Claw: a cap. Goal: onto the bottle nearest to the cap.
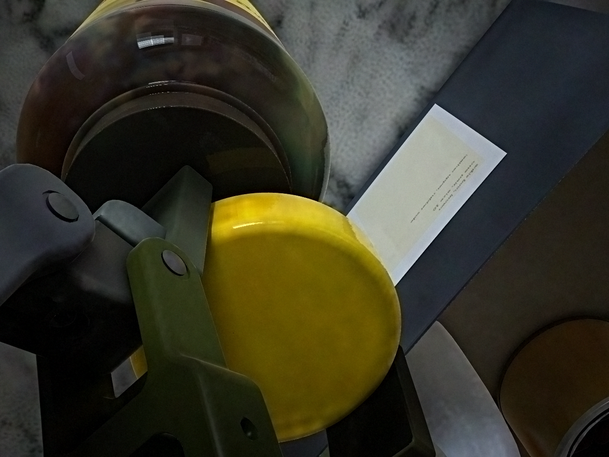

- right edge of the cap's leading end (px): (386, 290)
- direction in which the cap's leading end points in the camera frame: [-0.14, -0.44, 0.89]
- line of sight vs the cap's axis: 32.8 degrees
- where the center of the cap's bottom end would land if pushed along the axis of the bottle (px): (259, 290)
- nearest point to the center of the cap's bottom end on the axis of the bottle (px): (179, 229)
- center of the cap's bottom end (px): (263, 306)
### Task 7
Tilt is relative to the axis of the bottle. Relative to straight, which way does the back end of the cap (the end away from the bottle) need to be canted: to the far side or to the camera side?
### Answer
Camera side
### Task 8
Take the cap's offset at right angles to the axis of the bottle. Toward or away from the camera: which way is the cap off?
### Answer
Away from the camera
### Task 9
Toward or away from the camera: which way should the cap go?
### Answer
Toward the camera
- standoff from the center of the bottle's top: 7 mm
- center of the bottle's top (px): (179, 215)
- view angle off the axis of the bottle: 22.9 degrees
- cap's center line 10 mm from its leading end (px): (267, 332)
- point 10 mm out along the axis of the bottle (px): (180, 234)
